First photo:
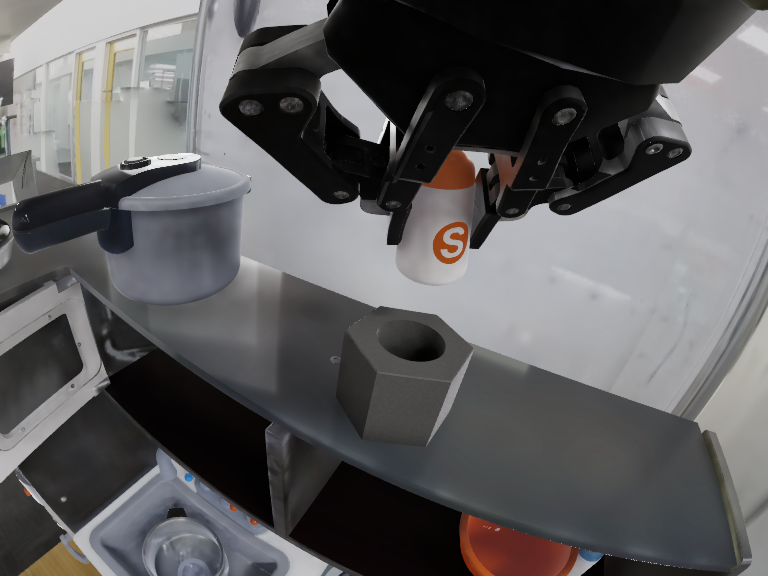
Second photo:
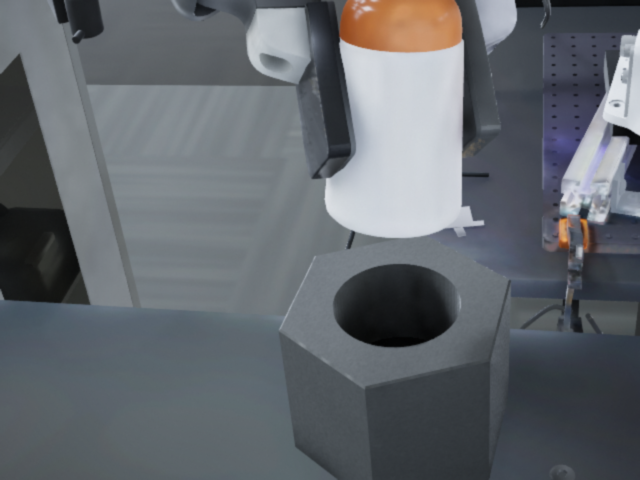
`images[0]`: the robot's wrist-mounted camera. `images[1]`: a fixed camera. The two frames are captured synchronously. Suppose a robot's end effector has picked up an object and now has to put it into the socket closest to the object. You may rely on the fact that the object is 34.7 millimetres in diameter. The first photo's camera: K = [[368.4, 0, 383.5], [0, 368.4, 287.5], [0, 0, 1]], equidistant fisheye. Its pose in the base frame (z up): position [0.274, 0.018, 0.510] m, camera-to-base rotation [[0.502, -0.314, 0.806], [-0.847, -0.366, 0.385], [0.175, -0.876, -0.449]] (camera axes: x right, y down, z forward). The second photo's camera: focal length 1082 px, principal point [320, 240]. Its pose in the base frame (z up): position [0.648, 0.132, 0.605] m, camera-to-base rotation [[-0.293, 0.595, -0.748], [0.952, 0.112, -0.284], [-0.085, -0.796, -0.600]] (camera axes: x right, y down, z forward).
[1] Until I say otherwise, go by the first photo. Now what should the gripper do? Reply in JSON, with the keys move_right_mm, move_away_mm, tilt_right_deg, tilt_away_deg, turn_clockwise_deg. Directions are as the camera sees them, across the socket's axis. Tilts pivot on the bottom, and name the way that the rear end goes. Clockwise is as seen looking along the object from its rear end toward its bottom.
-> {"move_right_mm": -0.2, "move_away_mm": -8.5, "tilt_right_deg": 6, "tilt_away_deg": 12, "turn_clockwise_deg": 0}
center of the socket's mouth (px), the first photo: [411, 339]
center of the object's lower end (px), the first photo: [430, 267]
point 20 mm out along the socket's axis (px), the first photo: [420, 305]
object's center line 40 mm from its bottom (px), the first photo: [439, 190]
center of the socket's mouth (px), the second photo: [396, 303]
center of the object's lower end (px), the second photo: [392, 214]
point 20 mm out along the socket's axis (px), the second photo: [393, 247]
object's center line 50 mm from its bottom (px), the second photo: [401, 20]
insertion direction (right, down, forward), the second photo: [0.09, 0.80, 0.60]
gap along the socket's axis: 37.4 mm
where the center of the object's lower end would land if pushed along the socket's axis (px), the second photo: [398, 323]
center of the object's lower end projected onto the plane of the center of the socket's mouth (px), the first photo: [414, 330]
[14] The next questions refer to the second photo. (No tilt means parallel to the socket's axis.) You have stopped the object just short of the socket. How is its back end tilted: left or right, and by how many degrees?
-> Right, 5°
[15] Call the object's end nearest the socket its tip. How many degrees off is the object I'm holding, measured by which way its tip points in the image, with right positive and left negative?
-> -5°
